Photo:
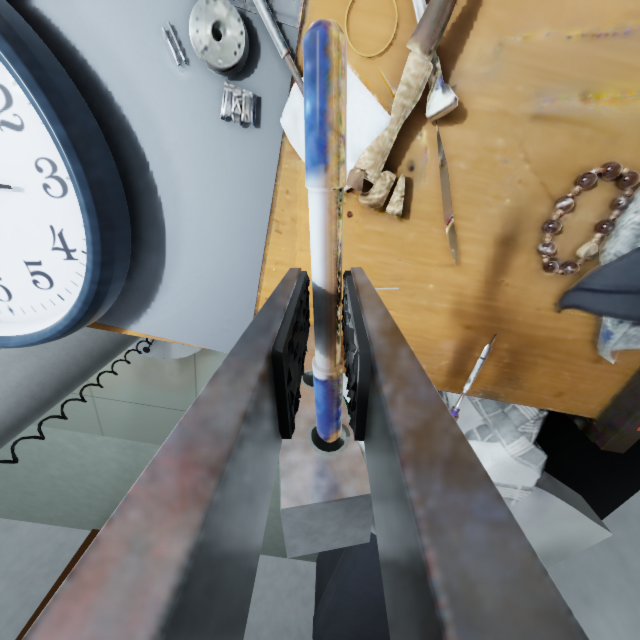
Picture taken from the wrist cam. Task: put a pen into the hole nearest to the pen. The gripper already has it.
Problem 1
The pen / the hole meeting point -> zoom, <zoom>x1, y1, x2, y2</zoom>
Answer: <zoom>260, 340, 410, 490</zoom>
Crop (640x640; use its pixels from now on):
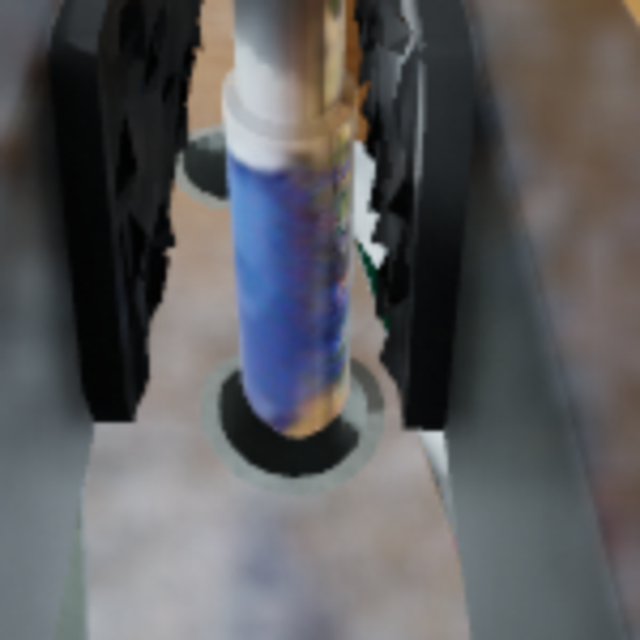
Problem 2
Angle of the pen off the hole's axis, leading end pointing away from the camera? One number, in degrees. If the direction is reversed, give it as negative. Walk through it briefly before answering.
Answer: If it were straight, the pen would be seen about 40° from end-on
It's seen about 35° from end-on
Its back end leans 40 - 35 = 5° nearer to the camera, so its leading end points further from the camera
So: 5
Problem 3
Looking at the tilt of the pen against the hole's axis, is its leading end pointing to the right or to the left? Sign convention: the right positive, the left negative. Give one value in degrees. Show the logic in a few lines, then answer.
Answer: Leading end at x=295, y=405
50 mm back along its center line: x=291, y=60
If it were straight, that would be at x=294, y=32
The difference has a component of 3.0 px to the left
At about 10.9 px/mm, that's 3.0 / 10.9 = 0.3 mm
Its back end leans asin(0.3 / 50) = 0° that way
So: 0
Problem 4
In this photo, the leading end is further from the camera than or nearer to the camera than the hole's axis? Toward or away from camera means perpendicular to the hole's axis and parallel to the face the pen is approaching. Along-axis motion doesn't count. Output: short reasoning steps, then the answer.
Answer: Leading end at x=295, y=405, hole at x=291, y=408
Gap along the axis ≈ 4.6 mm
Pushed straight in, it lands at x=295, y=433
Its miss has a component of 25.3 px nearer to the camera
Scale that way ≈ 7.3 px/mm
Offset = 25.3 / 7.3 = 3.5 mm
So: Nearer
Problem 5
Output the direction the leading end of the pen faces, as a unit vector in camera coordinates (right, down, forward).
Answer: [0.03, 0.85, 0.52]
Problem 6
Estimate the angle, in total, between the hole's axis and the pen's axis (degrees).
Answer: 5 degrees
